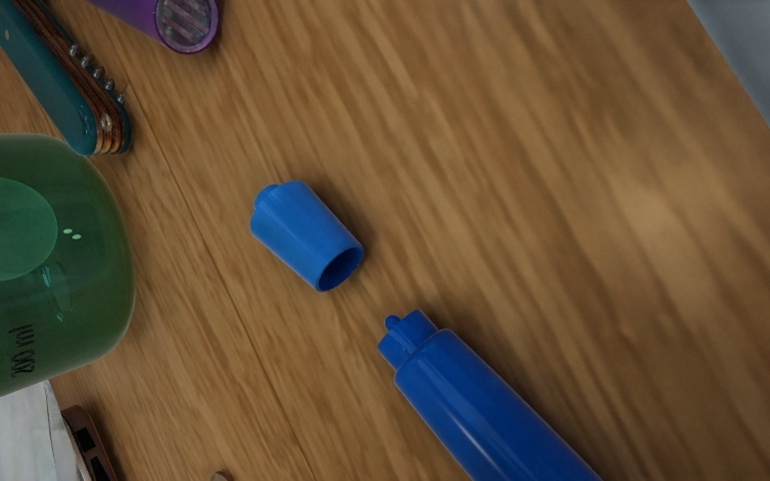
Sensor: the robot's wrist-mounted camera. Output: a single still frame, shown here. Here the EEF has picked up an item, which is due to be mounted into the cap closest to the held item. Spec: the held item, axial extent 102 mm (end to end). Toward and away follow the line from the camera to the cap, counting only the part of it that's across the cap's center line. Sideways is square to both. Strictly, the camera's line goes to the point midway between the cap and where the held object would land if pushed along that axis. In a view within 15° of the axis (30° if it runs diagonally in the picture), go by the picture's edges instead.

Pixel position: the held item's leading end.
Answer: (387, 316)
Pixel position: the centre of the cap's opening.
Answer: (340, 269)
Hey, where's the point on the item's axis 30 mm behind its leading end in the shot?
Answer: (489, 429)
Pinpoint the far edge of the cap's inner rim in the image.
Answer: (348, 276)
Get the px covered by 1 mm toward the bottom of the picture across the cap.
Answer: 4.4
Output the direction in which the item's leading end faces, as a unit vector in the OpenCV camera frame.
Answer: [-0.66, -0.67, 0.33]
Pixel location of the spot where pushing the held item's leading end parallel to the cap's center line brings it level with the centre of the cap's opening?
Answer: (339, 270)
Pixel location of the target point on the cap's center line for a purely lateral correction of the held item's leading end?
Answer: (388, 315)
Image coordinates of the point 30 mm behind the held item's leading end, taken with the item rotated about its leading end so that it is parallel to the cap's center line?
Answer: (495, 423)
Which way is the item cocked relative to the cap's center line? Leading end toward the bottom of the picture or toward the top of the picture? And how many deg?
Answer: up, 3.0°
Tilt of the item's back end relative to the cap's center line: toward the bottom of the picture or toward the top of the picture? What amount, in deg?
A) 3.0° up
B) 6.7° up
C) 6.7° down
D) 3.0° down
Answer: D
